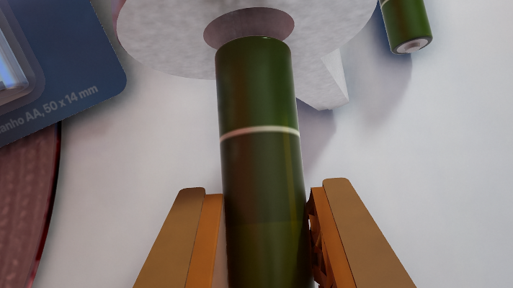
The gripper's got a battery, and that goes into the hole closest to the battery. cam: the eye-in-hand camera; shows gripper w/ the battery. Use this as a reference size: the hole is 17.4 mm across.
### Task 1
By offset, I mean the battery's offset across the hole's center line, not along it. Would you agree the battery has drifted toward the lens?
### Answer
Yes

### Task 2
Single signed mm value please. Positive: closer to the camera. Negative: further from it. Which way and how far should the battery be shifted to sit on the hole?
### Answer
-1

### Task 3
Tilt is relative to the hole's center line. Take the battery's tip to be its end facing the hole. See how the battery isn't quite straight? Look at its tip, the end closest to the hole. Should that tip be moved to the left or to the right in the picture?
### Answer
Left

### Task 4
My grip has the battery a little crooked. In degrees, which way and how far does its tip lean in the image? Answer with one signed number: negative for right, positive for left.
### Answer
-4°

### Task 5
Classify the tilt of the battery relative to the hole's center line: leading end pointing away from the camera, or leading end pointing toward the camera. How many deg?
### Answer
away, 3°
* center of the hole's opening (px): (249, 32)
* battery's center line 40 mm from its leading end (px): (270, 267)
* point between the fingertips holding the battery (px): (266, 219)
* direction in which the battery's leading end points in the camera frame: [-0.08, -0.97, 0.22]
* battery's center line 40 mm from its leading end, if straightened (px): (285, 264)
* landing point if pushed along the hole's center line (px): (249, 30)
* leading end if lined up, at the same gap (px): (251, 48)
